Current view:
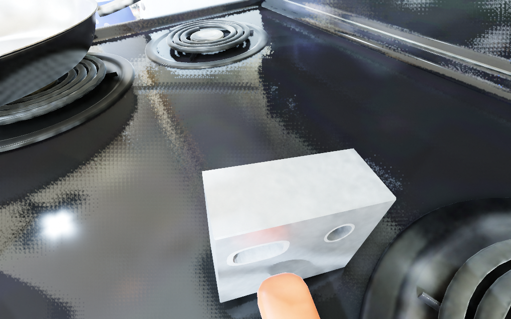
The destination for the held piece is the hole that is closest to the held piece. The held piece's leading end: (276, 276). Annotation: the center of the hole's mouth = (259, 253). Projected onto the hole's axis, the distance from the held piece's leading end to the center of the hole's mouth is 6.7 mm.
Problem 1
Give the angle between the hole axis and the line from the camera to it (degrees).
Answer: 66.9 degrees
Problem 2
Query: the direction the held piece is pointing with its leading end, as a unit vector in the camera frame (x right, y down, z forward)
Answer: [-0.28, -0.66, 0.70]
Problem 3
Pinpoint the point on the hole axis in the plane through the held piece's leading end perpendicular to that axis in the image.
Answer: (265, 273)
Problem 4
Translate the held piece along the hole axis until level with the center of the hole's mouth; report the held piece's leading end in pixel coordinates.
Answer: (270, 257)
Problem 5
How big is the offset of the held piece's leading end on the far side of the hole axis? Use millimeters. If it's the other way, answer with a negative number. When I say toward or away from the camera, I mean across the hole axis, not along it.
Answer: 7.0
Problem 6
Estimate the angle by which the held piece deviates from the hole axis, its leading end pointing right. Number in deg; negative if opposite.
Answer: -0.2
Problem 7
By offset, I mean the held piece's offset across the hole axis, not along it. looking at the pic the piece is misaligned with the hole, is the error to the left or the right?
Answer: to the right
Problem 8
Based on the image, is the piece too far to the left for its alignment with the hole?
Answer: No
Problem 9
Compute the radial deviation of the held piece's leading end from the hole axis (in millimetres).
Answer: 7.7 mm
